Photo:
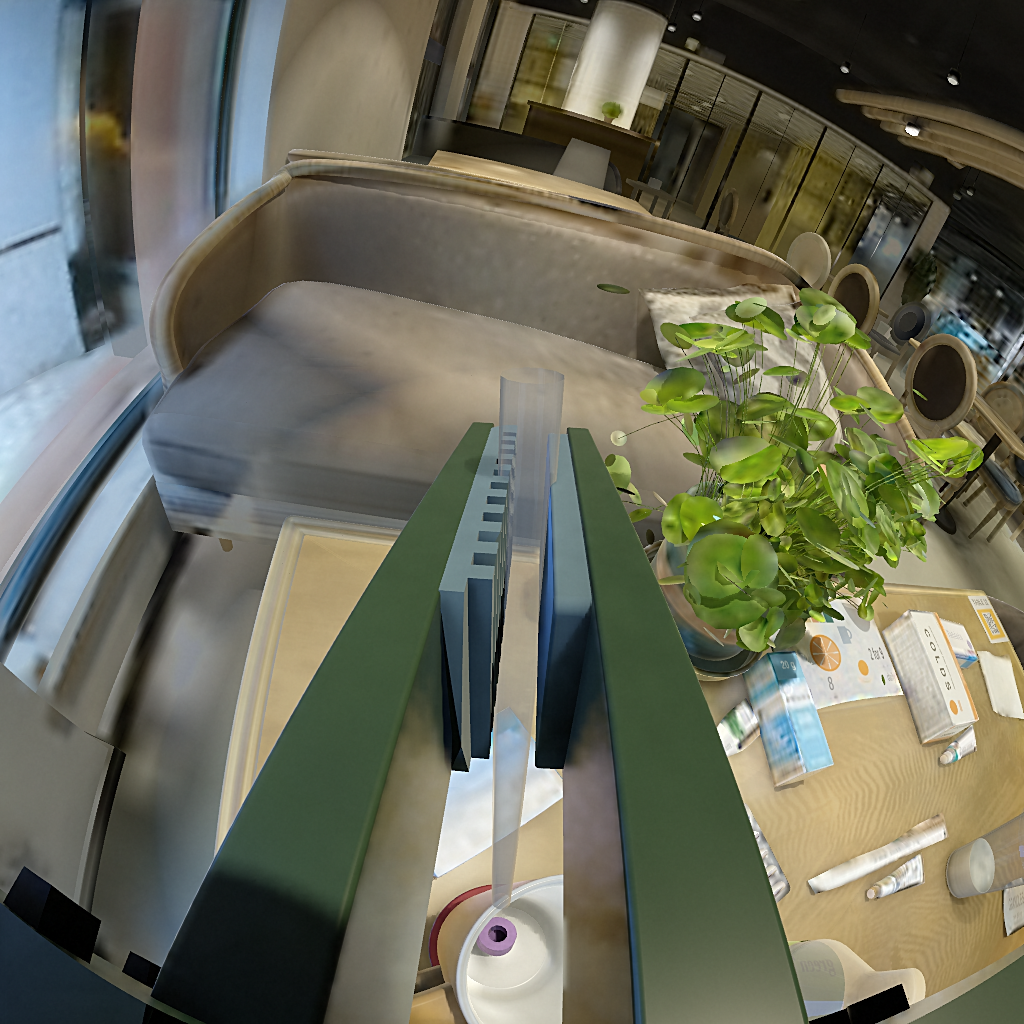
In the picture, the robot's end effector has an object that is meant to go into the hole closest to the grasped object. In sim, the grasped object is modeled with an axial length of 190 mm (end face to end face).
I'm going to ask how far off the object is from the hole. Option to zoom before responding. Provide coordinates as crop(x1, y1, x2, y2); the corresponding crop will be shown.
crop(450, 870, 550, 970)
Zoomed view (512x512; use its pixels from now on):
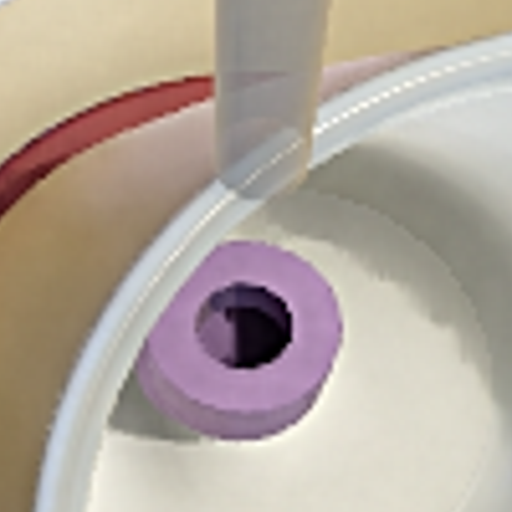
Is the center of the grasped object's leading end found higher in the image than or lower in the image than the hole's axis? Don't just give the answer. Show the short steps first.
Leading end at (261, 159), hole at (244, 326)
Gap along the axis ≈ 77.2 mm
Pushed straight in, it lands at (246, 293)
Its miss has a component of 32.7 px toward the top of the picture
Scale that way ≈ 8.84 px/mm
Offset = 32.7 / 8.84 = 3.7 mm
Answer: Higher
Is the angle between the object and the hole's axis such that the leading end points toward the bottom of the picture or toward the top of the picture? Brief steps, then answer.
Leading end at (261, 159)
30 mm back along its center line: (269, 50)
If it were straight, that would be at (271, 77)
The difference has a component of 27.3 px toward the top of the picture
At about 13.67 px/mm, that's 27.3 / 13.67 = 2.0 mm
Its rear end leans asin(2.0 / 30) = 4° that way, so its leading end points toward the bottom of the picture
Answer: Down
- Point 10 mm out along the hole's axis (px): (245, 314)
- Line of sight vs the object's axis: 15°
